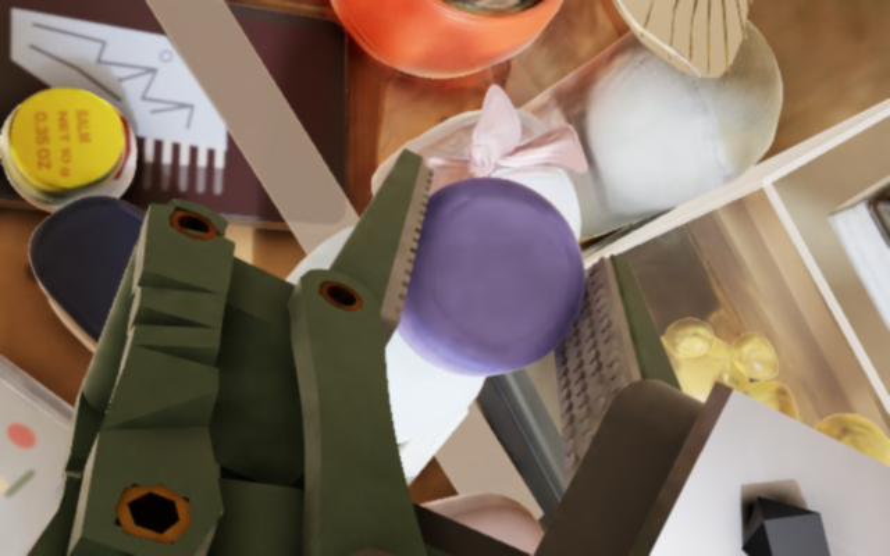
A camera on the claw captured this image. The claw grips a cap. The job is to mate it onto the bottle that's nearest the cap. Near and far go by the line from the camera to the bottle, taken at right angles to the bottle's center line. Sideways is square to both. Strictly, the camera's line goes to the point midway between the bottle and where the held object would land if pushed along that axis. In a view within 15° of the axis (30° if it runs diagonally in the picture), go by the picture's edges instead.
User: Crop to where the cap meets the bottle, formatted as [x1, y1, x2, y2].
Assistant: [260, 130, 580, 450]
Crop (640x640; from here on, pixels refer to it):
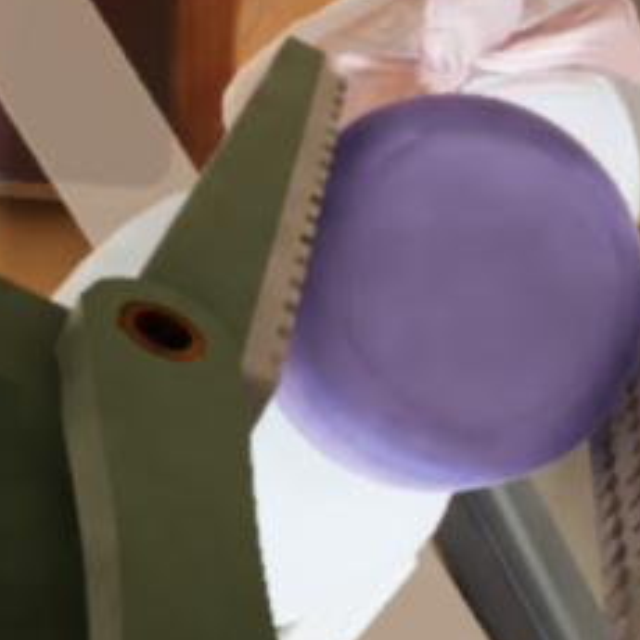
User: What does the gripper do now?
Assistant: Tilt the cap's rear end 7° away from the viewer, pivoting on its leading end. Shift the cap 4 mm away from the viewer. Then slide it straight on.
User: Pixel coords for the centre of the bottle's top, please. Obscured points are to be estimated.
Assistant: (368, 336)
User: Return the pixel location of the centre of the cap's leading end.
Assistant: (429, 304)
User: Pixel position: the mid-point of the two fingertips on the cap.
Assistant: (467, 245)
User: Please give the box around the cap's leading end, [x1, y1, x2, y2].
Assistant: [244, 122, 603, 492]
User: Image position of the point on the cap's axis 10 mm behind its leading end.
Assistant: (455, 289)
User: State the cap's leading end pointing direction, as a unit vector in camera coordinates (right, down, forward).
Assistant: [-0.25, 0.17, 0.95]
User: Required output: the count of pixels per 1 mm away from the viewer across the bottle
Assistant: 7.1
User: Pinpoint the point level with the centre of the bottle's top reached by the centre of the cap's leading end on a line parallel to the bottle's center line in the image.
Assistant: (343, 353)
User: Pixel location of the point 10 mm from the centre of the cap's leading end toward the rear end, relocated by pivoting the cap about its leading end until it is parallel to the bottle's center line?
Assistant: (464, 284)
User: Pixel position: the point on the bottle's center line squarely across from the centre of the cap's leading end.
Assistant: (457, 285)
